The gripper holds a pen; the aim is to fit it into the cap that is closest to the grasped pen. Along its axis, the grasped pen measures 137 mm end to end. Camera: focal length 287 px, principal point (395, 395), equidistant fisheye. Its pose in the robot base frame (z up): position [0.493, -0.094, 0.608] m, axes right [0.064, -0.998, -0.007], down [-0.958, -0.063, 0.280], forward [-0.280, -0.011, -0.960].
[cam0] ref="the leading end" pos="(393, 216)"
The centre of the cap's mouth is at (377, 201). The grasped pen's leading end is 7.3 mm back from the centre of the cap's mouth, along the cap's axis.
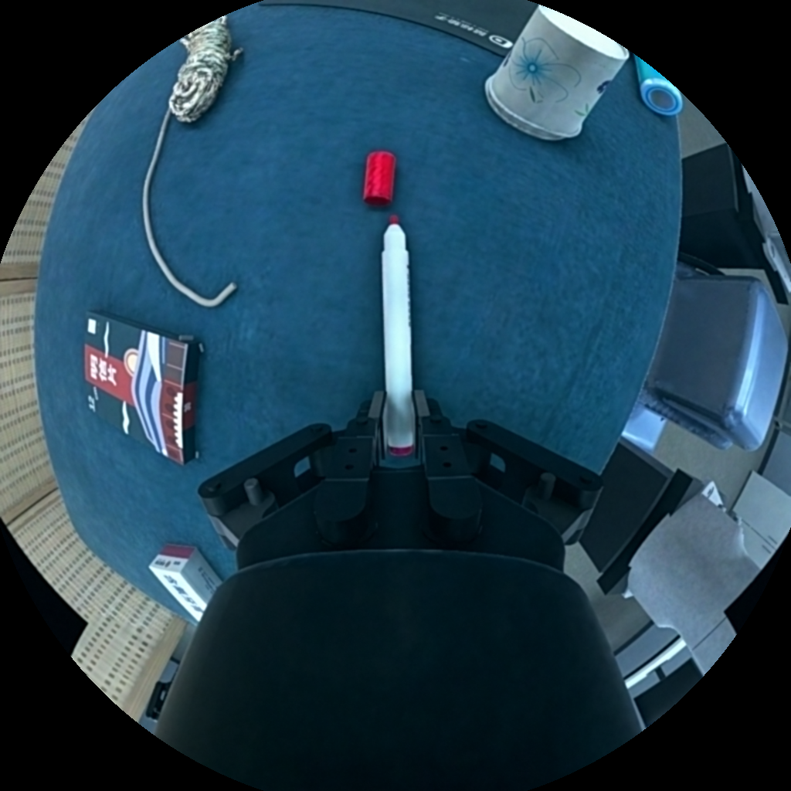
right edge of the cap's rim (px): (389, 202)
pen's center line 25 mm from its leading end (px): (395, 254)
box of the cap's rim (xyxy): [365, 197, 389, 205]
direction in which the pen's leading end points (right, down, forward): [-0.03, -0.99, -0.13]
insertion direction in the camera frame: [0.06, -0.96, -0.28]
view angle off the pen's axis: 62°
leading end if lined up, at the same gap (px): (376, 212)
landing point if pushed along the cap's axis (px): (394, 205)
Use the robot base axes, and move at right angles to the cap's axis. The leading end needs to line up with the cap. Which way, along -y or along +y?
+y
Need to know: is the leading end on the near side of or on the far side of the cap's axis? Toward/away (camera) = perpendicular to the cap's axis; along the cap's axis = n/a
far side
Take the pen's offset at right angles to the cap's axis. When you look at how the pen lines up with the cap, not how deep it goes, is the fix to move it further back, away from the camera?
No
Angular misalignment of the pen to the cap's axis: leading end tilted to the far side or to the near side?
far side
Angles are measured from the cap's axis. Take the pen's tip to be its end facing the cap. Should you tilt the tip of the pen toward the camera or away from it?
toward
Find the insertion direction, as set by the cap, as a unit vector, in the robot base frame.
[1.00, 0.00, 0.00]
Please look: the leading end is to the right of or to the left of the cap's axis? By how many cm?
0.99 cm right
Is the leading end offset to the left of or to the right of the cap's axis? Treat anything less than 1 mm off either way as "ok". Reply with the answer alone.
right
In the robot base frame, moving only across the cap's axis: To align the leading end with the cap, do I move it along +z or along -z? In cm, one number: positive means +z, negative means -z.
0.49
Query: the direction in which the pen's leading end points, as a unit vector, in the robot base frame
[0.98, 0.09, -0.15]
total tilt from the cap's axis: 10°
